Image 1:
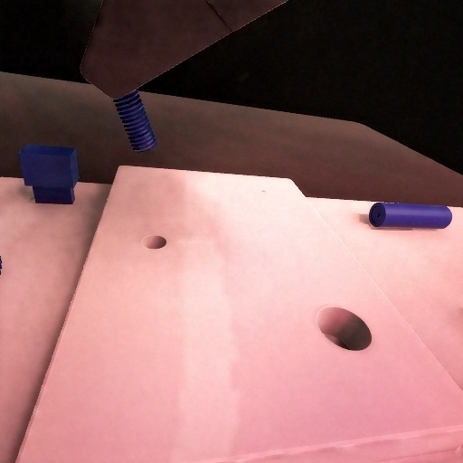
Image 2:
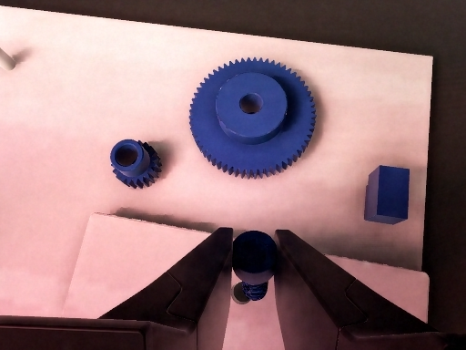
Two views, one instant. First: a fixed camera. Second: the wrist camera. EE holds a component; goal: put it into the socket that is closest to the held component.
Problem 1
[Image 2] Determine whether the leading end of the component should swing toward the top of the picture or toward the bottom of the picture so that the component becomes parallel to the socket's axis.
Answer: up
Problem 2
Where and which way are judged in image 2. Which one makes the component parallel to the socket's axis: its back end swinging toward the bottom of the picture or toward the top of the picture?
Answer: down
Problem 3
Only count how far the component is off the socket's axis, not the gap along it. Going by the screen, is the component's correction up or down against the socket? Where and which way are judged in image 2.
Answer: The correction is down on the screen.
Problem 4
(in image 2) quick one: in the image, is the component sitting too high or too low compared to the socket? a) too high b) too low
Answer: a
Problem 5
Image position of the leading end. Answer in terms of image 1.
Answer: (145, 147)
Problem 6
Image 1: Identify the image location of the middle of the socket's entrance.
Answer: (154, 241)
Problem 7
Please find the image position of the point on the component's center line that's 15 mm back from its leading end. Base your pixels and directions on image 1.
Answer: (126, 101)
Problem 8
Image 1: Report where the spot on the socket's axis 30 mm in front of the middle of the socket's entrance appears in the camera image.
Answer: (156, 168)
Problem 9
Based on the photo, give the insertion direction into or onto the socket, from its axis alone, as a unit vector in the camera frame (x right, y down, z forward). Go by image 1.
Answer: [-0.15, 0.83, 0.53]
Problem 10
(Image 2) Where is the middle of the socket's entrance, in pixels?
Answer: (241, 292)
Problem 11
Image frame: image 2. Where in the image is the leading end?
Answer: (254, 288)
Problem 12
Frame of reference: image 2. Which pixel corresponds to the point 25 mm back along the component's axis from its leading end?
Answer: (254, 255)
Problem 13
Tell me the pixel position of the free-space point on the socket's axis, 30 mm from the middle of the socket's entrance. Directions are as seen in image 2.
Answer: (237, 296)
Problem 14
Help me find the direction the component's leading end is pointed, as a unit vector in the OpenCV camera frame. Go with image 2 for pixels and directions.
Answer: [0.05, 0.61, 0.79]
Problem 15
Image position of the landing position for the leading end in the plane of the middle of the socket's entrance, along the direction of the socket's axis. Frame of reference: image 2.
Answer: (255, 286)
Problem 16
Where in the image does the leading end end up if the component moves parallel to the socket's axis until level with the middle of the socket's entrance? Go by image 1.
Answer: (145, 233)
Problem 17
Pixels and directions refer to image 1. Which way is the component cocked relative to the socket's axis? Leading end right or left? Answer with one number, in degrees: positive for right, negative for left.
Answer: 22
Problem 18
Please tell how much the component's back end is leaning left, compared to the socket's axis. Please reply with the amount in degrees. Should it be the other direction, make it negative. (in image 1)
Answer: 22
